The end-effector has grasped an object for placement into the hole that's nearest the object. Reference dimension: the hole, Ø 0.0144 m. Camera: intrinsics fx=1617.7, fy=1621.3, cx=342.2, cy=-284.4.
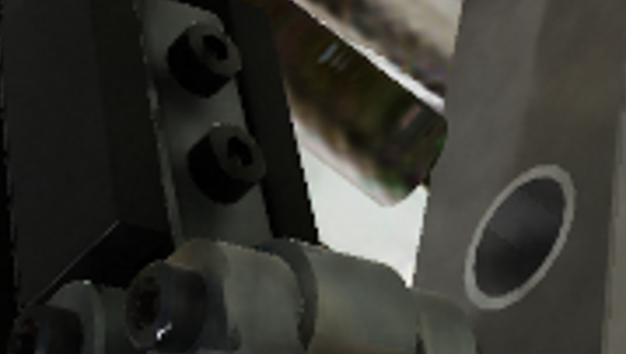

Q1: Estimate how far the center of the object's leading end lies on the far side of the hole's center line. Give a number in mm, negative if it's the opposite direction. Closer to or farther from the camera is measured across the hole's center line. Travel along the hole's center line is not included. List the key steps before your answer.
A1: Leading end at [411, 160], hole at [518, 235]
Gap along the axis ≈ 14.3 mm
Pushed straight in, it lands at [505, 228]
Its miss has a component of 14.7 px farther from the camera
Scale that way ≈ 4.71 px/mm
Offset = 14.7 / 4.71 = 3.1 mm
Answer: 3.1

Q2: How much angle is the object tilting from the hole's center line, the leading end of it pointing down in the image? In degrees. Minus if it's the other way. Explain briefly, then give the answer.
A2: Leading end at [411, 160]
10 mm back along its center line: [342, 108]
If it were straight, that would be at [343, 111]
The difference has a component of 2.2 px up in the image
At about 9.41 px/mm, that's 2.2 / 9.41 = 0.2 mm
Its tail end leans asin(0.2 / 10) = 1° that way, so its leading end points down in the image
Answer: 1
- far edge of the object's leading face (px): [394, 147]
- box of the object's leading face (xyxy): [375, 113, 448, 208]
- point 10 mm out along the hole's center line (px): [452, 187]
